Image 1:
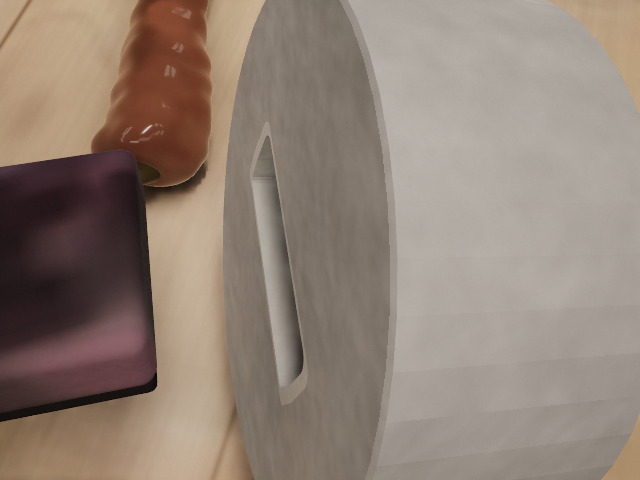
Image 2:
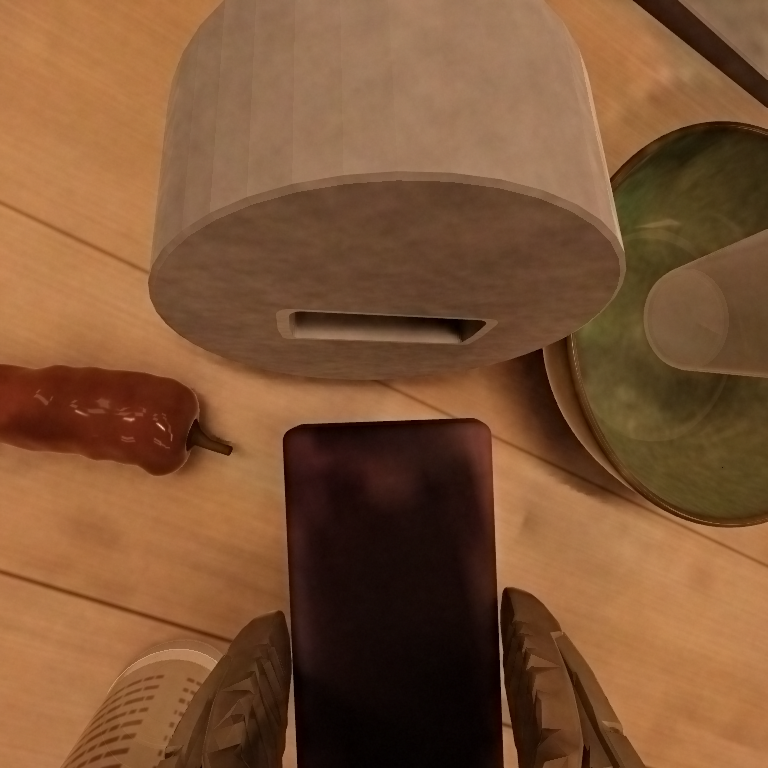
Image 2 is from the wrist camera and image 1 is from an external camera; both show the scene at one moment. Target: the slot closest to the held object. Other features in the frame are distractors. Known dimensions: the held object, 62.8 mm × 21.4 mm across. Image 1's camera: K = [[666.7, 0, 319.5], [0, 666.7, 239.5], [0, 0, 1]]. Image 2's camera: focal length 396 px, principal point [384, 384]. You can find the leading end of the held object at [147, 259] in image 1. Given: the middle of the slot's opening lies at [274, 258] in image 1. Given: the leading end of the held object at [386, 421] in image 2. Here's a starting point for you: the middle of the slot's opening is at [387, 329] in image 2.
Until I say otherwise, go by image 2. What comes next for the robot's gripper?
Tilt the held object's back end 14° nearer to the camera, pivoting on its leading end. Roll it 15° clockwise, as seen from its back end. Move the held object 0.0017 m to the right and 0.0015 m nearer to the camera. Then guide it straight in.

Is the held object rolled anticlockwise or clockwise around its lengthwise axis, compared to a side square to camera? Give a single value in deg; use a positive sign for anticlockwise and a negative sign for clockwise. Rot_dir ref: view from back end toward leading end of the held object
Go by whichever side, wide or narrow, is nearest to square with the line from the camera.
2
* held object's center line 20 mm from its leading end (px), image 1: [61, 274]
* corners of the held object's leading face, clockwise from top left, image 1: [133, 145], [149, 200], [163, 391], [145, 342]
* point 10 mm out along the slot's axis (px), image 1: [235, 259]
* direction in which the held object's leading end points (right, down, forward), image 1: [0.98, -0.17, 0.14]
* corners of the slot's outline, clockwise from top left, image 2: [288, 310], [490, 320], [463, 343], [289, 337]
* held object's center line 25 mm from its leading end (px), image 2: [389, 500]
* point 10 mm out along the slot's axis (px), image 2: [388, 358]
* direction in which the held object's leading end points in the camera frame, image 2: [-0.04, -1.00, -0.01]
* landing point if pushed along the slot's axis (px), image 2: [382, 331]
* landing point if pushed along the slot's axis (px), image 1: [272, 257]

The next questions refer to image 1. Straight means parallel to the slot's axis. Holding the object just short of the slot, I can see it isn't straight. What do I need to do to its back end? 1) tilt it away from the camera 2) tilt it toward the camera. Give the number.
2

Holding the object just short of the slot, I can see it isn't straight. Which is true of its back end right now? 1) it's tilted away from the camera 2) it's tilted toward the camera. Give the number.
1
